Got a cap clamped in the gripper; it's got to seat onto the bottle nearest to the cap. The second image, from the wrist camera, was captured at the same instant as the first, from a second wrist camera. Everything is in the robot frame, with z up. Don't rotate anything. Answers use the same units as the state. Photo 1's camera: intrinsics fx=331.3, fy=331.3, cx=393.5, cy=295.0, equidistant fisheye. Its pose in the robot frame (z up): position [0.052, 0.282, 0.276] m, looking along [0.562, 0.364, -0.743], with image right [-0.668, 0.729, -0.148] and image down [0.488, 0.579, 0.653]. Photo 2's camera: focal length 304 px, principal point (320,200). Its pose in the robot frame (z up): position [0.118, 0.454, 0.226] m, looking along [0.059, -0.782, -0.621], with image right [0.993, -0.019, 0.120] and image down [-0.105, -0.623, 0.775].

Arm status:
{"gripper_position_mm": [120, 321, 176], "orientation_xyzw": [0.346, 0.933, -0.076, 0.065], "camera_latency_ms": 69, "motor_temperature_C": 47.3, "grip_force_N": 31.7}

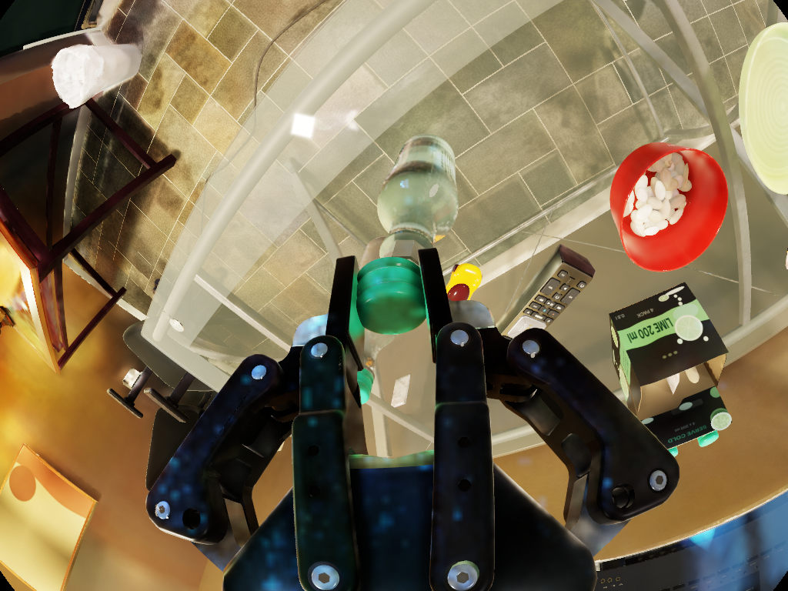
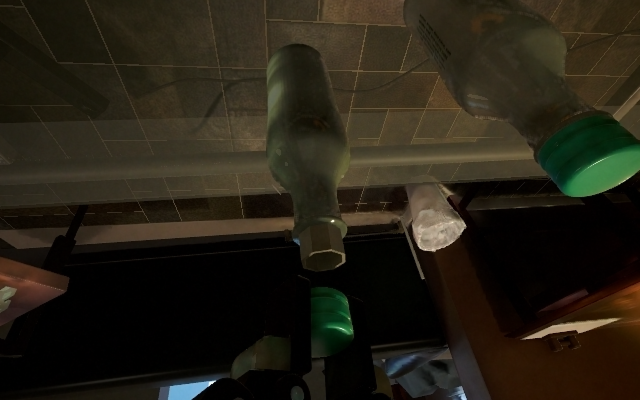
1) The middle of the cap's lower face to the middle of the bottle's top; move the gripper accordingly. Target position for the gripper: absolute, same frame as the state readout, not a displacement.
[125, 329, 160]
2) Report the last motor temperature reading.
47.3 C
